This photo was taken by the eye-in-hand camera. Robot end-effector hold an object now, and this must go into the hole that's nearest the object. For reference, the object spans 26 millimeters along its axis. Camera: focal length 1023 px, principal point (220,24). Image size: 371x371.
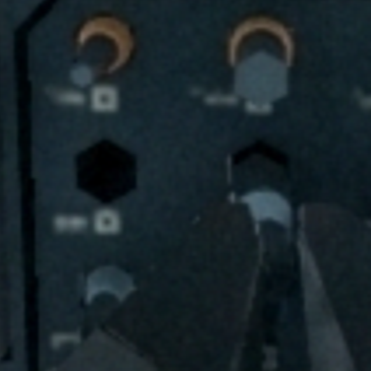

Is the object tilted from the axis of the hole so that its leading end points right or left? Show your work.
Leading end at (256,179)
20 mm back along its center line: (270,266)
If it were straight, that would be at (256,250)
The difference has a component of 14.1 px right
At about 10.37 px/mm, that's 14.1 / 10.37 = 1.4 mm
Its rear end leans asin(1.4 / 20) = 4° that way, so its leading end points left
Final answer: left
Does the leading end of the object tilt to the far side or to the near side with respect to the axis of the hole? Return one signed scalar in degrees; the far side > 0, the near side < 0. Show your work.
If it were straight, the object would be seen about 20° from end-on
It's seen about 25° from end-on
Its rear end leans 25 - 20 = 5° to the far side, so its leading end points to the near side
Final answer: -5
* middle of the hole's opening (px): (259,173)
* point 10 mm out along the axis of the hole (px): (260,205)
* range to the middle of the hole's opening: 12.0 cm
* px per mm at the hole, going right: 8.6
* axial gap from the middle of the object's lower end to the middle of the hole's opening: 0.6 mm
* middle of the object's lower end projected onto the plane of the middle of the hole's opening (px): (256,178)
